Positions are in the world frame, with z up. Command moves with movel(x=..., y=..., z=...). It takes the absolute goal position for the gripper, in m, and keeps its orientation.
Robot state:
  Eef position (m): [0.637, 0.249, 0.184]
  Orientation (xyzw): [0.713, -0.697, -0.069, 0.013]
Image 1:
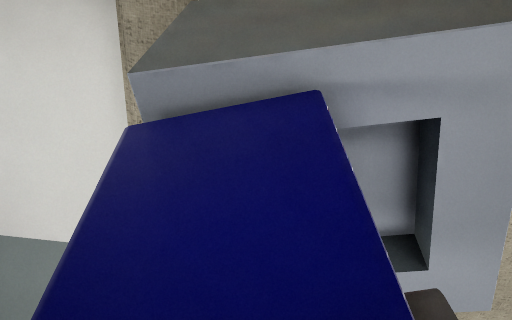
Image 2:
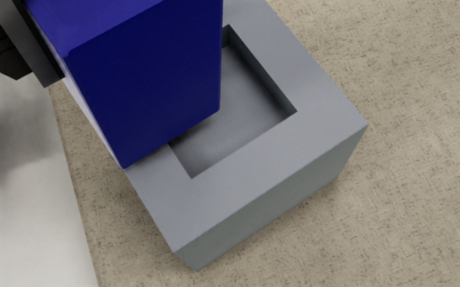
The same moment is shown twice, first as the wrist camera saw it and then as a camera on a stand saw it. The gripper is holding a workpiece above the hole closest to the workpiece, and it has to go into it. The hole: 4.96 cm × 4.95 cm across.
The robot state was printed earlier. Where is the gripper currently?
[0.637, 0.249, 0.184]
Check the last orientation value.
[0.713, -0.697, -0.069, 0.013]
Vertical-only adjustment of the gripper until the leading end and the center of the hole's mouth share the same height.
movel(x=0.637, y=0.249, z=0.180)
